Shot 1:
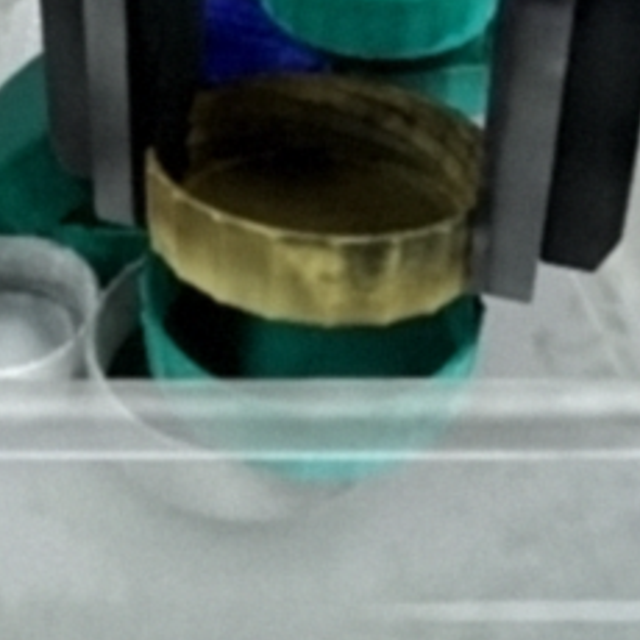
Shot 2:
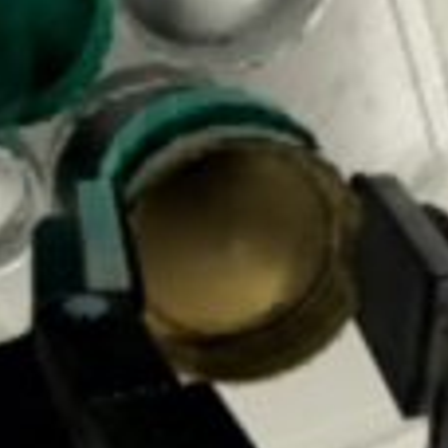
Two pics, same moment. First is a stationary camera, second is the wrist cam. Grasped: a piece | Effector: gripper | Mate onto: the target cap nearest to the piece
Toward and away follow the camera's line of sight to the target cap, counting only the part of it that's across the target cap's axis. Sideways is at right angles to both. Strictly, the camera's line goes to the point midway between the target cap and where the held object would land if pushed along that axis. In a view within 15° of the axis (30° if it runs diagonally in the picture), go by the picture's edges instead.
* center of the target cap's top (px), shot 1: (310, 281)
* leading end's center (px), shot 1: (313, 228)
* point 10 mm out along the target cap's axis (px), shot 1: (314, 215)
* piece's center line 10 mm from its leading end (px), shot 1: (318, 152)
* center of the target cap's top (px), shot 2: (220, 219)
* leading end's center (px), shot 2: (229, 242)
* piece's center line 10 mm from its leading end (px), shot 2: (241, 265)
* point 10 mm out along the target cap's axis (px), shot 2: (231, 246)
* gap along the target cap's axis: 8 mm
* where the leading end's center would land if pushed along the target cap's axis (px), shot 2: (220, 220)
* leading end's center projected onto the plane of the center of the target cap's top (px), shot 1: (310, 282)

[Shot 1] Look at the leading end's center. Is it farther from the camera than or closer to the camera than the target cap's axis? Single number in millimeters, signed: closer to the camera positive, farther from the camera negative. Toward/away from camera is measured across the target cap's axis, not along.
0

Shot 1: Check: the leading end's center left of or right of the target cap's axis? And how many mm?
0 mm

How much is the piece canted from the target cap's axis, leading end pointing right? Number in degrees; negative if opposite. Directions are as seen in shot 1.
-1.0

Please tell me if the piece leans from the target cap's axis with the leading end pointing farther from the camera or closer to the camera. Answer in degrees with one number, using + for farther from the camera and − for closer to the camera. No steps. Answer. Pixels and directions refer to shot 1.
-7.2

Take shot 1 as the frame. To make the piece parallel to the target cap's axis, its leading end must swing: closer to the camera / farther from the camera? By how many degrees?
7.2 deg farther
